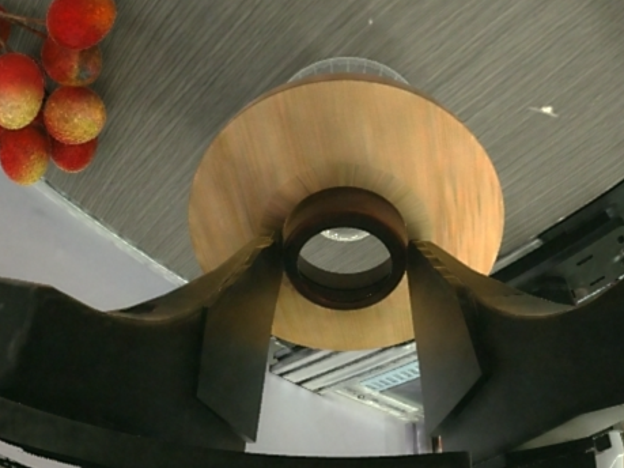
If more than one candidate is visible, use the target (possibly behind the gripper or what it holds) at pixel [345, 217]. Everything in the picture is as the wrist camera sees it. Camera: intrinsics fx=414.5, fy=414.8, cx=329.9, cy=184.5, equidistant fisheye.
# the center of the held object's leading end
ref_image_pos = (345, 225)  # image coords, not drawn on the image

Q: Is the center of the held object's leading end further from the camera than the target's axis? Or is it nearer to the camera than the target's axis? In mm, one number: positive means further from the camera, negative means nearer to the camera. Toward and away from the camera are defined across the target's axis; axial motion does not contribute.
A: -18.8
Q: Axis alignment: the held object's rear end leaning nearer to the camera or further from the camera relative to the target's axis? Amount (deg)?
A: Nearer, 12°
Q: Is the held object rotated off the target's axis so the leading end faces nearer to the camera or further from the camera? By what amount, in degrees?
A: Further, 12°
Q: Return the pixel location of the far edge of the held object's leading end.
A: (342, 332)
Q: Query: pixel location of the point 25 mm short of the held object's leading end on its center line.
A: (344, 264)
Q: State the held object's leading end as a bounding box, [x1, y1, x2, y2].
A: [197, 73, 494, 332]
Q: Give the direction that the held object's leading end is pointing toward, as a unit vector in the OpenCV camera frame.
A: [0.05, -0.44, 0.90]
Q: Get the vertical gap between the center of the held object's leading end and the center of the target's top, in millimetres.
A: 25.3 mm
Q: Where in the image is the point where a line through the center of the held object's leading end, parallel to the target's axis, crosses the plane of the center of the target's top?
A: (346, 186)
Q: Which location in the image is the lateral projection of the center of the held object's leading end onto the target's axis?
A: (344, 257)
